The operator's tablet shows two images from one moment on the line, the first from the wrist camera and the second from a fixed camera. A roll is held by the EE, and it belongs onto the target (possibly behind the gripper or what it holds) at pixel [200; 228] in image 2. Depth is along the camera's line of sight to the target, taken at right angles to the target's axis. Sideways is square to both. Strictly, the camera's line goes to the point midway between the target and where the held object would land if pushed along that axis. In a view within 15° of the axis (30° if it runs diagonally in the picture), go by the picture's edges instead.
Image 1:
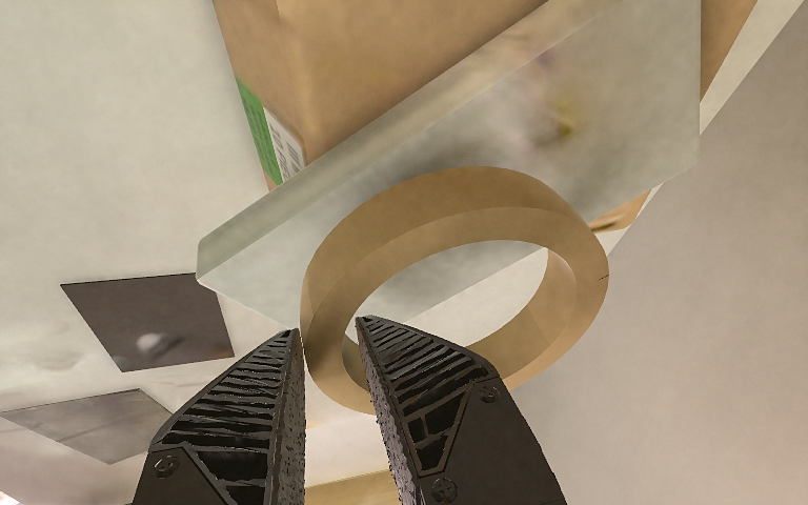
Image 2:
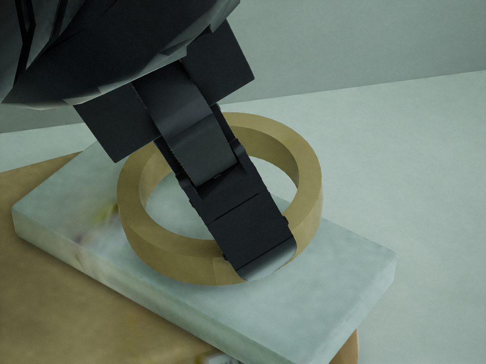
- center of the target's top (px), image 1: (464, 220)
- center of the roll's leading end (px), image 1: (443, 288)
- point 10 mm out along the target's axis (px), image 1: (473, 239)
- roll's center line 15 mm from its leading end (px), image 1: (458, 322)
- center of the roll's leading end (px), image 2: (222, 208)
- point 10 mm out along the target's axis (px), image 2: (200, 213)
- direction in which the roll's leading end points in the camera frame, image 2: [0.07, 0.71, 0.70]
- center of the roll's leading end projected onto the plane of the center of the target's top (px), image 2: (222, 245)
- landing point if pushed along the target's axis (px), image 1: (423, 236)

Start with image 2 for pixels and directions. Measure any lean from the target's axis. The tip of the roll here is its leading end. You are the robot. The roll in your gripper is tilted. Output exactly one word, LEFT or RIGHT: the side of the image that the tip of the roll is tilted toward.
RIGHT

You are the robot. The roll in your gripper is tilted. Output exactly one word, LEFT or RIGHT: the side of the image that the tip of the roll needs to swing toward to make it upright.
LEFT

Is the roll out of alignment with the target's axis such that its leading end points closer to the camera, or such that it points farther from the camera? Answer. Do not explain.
farther

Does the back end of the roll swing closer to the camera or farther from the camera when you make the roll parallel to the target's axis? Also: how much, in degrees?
3 degrees farther

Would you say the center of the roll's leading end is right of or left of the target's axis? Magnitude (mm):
11 mm right

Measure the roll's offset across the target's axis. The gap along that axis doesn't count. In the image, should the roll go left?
Yes

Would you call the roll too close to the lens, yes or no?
Yes

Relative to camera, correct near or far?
Far
